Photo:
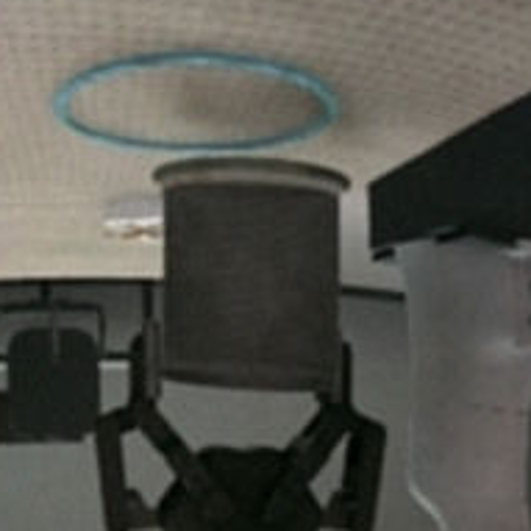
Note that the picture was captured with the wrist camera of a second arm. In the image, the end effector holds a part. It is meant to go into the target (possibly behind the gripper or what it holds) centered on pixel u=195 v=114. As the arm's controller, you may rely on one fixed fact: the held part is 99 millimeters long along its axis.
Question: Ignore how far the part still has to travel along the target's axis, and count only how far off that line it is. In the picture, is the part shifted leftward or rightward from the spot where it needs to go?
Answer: It's shifted rightward.

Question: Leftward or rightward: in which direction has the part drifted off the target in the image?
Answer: Rightward

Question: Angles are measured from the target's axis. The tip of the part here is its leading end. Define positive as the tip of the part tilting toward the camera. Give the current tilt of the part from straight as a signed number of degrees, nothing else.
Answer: 7
